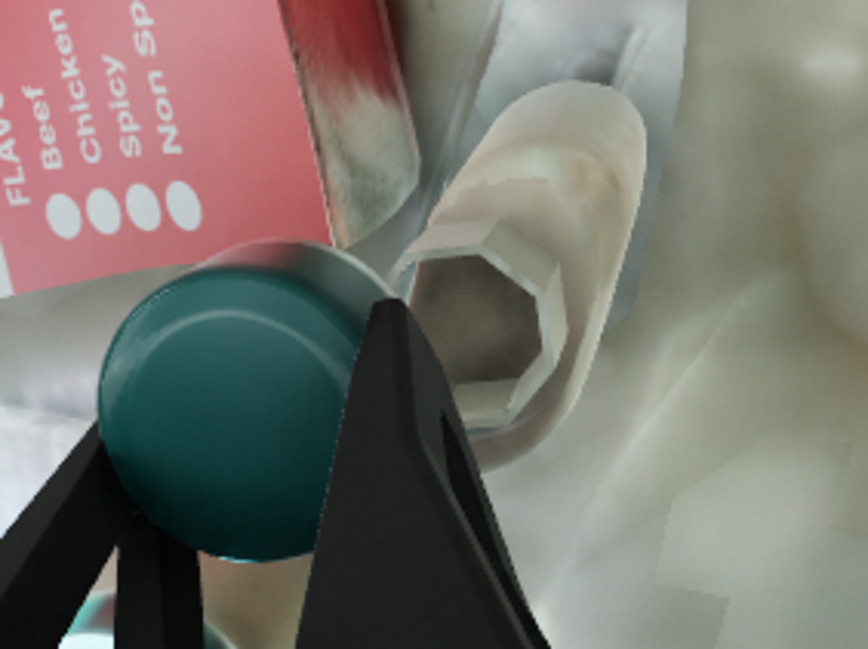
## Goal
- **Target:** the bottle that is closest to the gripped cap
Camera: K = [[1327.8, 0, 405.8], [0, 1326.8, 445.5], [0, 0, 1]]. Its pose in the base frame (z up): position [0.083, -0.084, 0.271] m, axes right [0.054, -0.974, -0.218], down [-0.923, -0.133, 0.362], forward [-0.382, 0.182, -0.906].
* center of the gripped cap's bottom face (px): (290, 374)
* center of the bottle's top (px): (456, 340)
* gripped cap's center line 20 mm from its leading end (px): (243, 419)
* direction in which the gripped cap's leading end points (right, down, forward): [0.19, -0.31, 0.93]
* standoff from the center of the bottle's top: 29.7 mm
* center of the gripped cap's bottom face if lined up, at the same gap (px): (413, 408)
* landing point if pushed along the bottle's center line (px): (349, 311)
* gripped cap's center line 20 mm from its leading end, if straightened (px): (238, 428)
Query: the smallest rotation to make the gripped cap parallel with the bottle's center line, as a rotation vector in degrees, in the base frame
[-2, -3, 0]
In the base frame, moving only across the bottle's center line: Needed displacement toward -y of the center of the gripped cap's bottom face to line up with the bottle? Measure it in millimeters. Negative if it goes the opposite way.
16.5
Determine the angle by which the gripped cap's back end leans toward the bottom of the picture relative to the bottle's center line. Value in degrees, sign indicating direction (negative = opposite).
-3
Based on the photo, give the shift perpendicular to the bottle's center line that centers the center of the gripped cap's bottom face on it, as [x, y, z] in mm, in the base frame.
[-2.5, -16.5, 0.0]
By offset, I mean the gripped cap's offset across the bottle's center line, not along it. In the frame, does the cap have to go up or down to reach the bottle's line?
It has to go down in the frame.
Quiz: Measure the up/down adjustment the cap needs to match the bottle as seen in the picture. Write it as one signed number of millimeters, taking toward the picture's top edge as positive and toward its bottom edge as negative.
-3.4 mm
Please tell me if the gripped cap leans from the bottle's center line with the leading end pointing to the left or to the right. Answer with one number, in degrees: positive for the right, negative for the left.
-2
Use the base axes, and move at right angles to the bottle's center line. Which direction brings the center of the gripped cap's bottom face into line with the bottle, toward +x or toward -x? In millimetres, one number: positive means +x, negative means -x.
-2.5
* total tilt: 4 deg
